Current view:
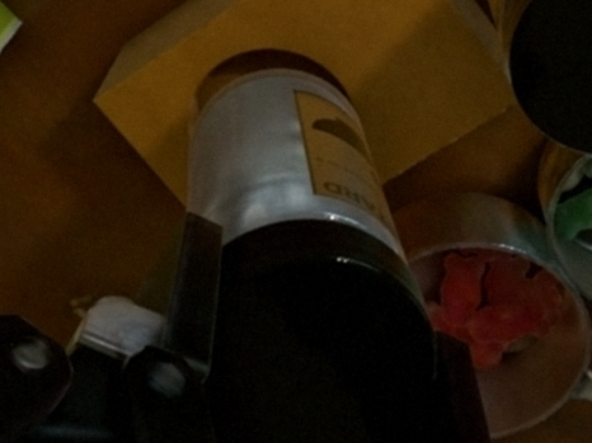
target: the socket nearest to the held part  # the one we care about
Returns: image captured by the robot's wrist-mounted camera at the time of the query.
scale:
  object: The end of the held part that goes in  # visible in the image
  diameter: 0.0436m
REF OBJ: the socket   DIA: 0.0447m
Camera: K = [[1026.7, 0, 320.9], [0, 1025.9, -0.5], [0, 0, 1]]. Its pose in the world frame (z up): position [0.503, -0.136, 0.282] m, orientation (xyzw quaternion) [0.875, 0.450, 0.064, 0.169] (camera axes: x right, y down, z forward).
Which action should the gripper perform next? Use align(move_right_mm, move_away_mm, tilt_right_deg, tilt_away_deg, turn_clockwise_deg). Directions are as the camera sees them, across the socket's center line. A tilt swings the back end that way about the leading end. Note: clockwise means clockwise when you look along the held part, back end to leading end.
align(-2.3, 2.6, -7, 5, 0)

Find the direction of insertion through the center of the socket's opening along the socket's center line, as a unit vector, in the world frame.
[0.00, 0.00, -1.00]

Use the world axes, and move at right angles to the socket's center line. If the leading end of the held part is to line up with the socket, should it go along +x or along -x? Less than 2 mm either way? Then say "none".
none

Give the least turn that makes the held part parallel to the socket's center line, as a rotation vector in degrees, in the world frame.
[9, -1, 0]
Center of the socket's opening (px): (271, 125)
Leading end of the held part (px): (276, 147)
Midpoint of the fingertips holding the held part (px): (304, 310)
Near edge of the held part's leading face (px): (289, 67)
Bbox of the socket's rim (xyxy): [188, 48, 355, 198]
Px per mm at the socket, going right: 3.8
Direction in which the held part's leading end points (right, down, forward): [-0.10, -0.29, 0.95]
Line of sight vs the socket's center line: 28.2°
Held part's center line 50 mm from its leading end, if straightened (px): (257, 266)
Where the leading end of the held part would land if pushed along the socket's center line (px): (281, 118)
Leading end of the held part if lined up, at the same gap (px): (266, 155)
